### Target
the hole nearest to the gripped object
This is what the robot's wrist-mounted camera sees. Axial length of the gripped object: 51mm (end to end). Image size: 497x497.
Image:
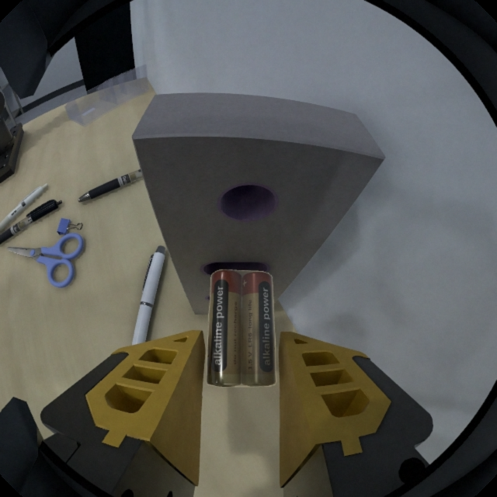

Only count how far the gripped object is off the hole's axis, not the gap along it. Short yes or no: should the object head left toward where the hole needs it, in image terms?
Yes
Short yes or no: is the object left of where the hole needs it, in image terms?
No
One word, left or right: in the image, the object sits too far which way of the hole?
right
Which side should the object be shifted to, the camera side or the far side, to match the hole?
The far side, 3.5 mm.
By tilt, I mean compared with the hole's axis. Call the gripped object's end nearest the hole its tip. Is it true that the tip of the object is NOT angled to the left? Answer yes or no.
yes
